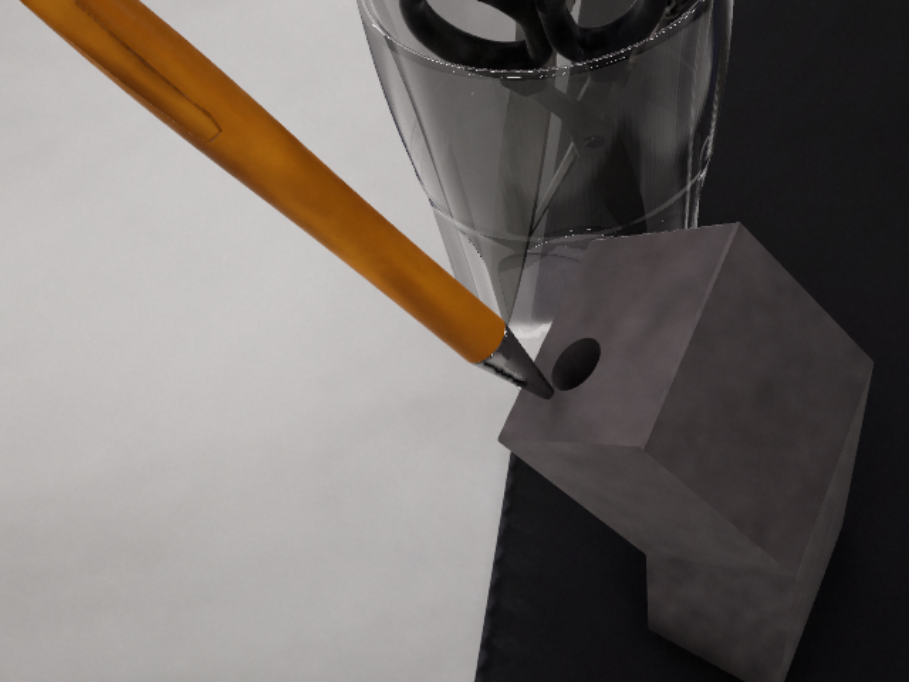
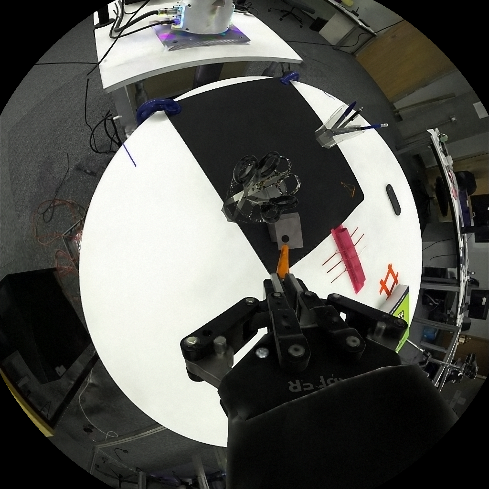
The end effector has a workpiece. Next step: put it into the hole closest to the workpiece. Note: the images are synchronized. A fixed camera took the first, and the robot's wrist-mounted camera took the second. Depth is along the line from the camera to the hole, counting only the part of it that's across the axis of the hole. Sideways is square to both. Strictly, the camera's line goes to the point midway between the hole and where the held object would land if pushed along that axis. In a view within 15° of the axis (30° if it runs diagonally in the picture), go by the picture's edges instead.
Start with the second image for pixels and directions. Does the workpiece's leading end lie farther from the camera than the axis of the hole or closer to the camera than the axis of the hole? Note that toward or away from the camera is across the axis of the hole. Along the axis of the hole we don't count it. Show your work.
The second image: leading end at x=285, y=244, hole at x=285, y=238
The first image: leading end at x=549, y=394, hole at x=575, y=363
Let g be the gap along the axis, d the offset away from the second image's camera, and s the offset to the right in the second image
s ≈ 0.6 mm
In the second image it looks 8.1 mm out along the axis: 0.27 g + 0.96 d = 8.1
In the first image it looks -0.1 mm out along the axis: 0.82 g - 0.15 d - 0.55 s = -0.1
Solving: g = 1.7 mm, d = 7.9 mm
So: farther
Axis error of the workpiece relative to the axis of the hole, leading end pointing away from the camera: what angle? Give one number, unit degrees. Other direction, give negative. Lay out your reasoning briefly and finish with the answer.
Leading end at x=285, y=244
50 mm back along its center line: x=284, y=255
If it were straight, that would be at x=284, y=256
The difference has a component of 0.3 px closer to the camera
At about 0.74 px/mm, that's 0.3 / 0.74 = 0.4 mm
Its tail end leans asin(0.4 / 50) = 0° that way
So: 0
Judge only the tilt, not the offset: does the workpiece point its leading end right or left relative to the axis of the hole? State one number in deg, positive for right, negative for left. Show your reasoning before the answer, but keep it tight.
Leading end at x=285, y=244
50 mm back along its center line: x=284, y=255
If it were straight, that would be at x=284, y=256
The difference has a component of 0.3 px left
At about 0.79 px/mm, that's 0.3 / 0.79 = 0.4 mm
Its tail end leans asin(0.4 / 50) = 0° that way
So: 0
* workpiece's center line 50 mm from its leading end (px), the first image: x=358, y=235
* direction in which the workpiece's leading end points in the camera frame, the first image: [0.67, 0.55, 0.49]
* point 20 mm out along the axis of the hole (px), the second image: x=285, y=242
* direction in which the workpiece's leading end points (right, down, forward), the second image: [0.23, -0.29, 0.93]
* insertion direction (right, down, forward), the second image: [0.22, -0.30, 0.93]
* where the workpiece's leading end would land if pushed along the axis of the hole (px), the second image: x=285, y=243
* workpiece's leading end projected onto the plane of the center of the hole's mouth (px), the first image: x=556, y=399
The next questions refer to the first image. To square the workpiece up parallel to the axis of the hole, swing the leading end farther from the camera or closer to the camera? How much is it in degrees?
farther, 1°
